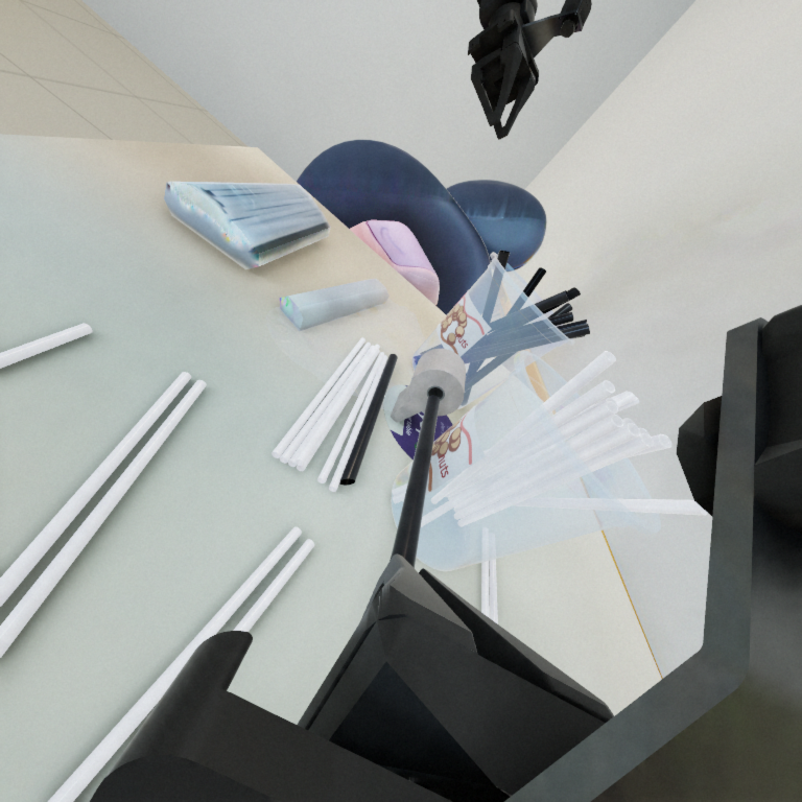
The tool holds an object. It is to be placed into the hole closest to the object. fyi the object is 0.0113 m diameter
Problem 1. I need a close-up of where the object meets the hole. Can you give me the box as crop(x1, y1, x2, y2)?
crop(380, 350, 490, 460)
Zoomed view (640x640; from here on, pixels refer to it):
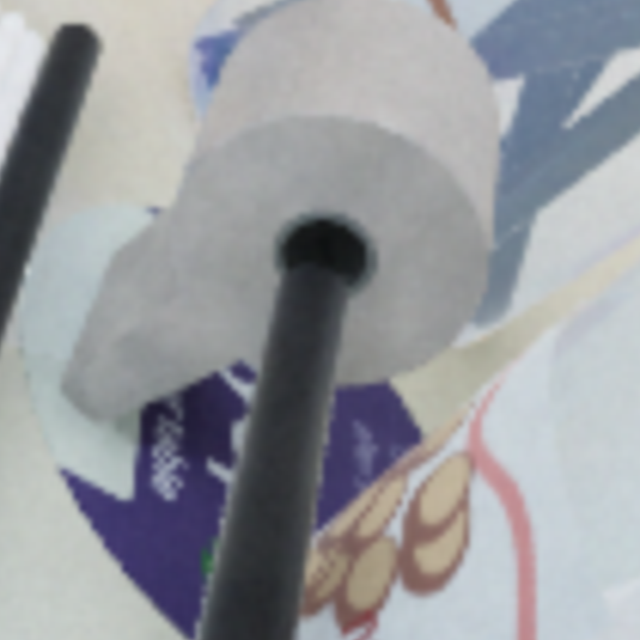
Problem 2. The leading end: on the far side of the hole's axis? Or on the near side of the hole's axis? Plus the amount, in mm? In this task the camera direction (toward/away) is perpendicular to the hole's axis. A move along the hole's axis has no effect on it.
0 mm
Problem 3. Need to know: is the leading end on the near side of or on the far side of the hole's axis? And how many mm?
0 mm
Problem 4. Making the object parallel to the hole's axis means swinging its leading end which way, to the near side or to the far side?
near side
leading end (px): (311, 296)
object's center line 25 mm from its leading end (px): (297, 370)
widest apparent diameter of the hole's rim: 86 px
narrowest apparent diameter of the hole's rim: 72 px
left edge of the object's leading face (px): (276, 288)
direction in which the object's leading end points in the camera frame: [0.17, -0.43, 0.88]
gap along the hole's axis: 13 mm
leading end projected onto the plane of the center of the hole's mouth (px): (320, 255)
